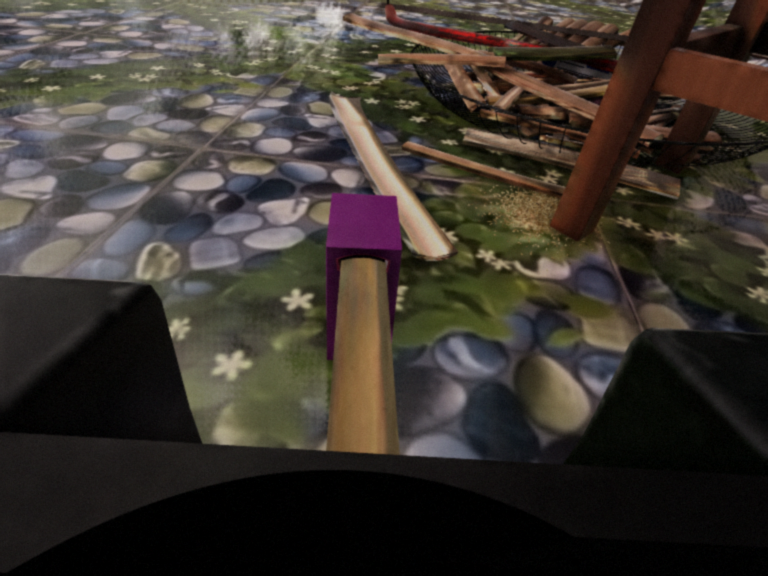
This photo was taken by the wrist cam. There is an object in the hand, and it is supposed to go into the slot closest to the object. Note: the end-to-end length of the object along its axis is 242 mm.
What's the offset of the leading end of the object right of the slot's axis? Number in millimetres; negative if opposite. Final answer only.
0
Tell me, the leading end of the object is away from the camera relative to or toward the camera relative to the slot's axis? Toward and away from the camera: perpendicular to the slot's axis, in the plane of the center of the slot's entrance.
Toward
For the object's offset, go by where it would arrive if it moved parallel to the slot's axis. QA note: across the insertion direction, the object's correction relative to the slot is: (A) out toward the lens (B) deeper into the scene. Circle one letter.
B
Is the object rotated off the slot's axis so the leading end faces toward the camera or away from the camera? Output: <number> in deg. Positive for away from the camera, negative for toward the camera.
5
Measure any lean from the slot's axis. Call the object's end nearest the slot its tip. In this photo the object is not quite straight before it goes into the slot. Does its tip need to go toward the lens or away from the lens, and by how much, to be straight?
Toward the lens, 5°
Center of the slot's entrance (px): (363, 262)
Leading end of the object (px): (363, 263)
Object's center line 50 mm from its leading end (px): (363, 326)
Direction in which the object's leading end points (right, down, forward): [-0.03, -0.56, 0.83]
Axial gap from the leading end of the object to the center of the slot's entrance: 5 mm
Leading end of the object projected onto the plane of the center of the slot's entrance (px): (363, 258)
